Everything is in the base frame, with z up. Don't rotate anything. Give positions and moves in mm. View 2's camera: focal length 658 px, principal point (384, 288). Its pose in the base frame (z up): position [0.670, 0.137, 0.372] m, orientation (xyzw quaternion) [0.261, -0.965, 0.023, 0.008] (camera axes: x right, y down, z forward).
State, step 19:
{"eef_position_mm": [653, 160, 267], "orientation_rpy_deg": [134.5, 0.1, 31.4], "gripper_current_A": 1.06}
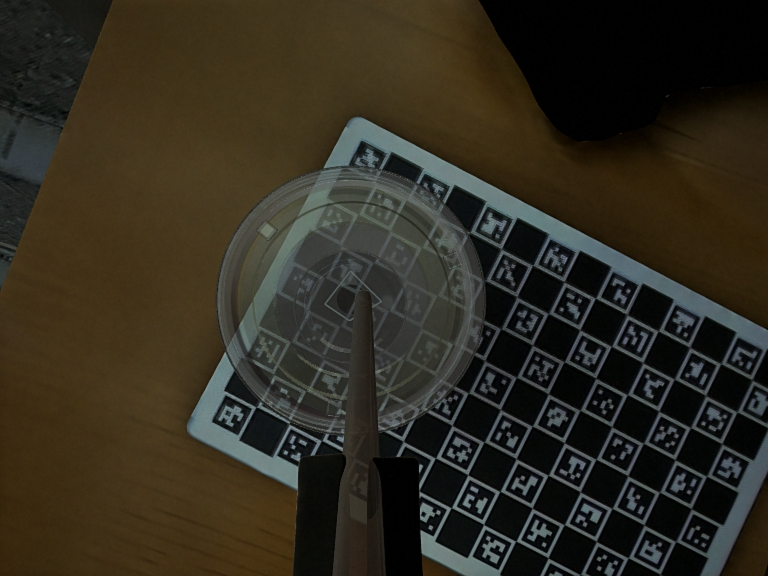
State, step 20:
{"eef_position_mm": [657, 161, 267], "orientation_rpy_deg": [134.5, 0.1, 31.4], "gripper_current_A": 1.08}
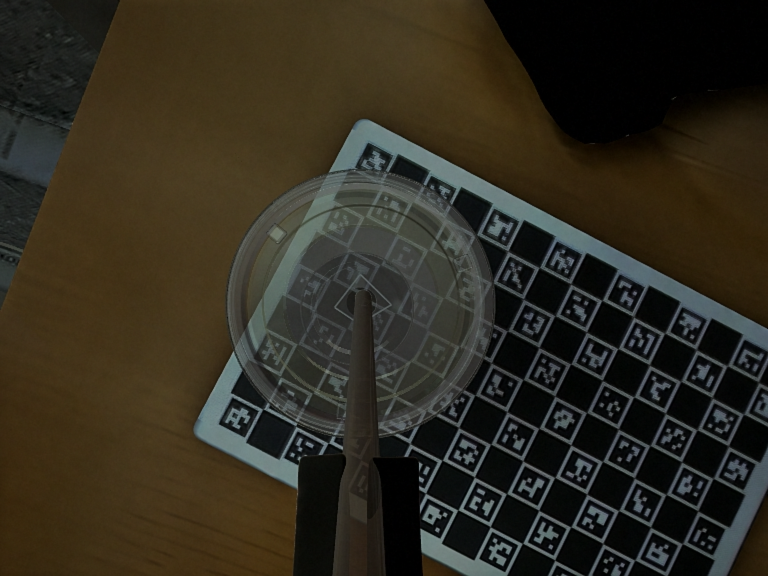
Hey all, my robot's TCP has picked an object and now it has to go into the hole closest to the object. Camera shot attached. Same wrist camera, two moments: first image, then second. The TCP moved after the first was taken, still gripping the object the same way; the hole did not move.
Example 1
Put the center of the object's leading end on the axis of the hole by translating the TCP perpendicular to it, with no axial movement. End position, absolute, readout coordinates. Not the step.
[657, 161, 267]

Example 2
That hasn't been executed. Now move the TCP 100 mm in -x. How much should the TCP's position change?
[-100, 0, 0]

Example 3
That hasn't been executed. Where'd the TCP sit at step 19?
[653, 160, 267]
